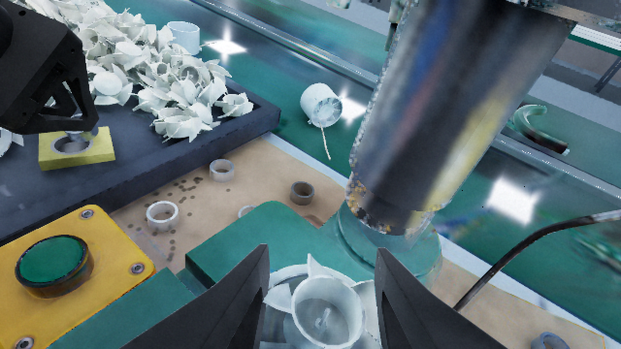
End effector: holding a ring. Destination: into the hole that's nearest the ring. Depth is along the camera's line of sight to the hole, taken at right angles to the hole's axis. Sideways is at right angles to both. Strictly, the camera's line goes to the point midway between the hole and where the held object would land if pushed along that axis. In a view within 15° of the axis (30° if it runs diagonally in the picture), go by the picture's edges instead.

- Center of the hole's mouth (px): (72, 144)
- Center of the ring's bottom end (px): (83, 132)
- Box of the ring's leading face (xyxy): [68, 122, 98, 142]
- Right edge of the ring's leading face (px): (98, 128)
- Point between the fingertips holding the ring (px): (82, 119)
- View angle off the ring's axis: 48.6°
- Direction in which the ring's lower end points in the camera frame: [-0.14, 0.59, 0.80]
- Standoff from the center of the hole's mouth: 6.1 mm
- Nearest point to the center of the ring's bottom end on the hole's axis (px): (70, 138)
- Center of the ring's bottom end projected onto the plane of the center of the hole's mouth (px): (85, 138)
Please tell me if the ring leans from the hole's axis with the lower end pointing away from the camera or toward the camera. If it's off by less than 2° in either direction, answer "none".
Away
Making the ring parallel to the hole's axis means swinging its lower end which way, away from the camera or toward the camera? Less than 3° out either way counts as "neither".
Toward
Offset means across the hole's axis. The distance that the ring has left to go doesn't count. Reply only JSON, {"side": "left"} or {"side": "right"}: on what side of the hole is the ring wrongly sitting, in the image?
{"side": "right"}
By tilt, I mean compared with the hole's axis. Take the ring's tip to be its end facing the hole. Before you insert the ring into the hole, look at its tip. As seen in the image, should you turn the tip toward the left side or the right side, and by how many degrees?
The left side, 11.9 degrees
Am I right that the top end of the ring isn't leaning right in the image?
Yes
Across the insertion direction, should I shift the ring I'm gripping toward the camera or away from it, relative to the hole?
I should shift it toward the camera.
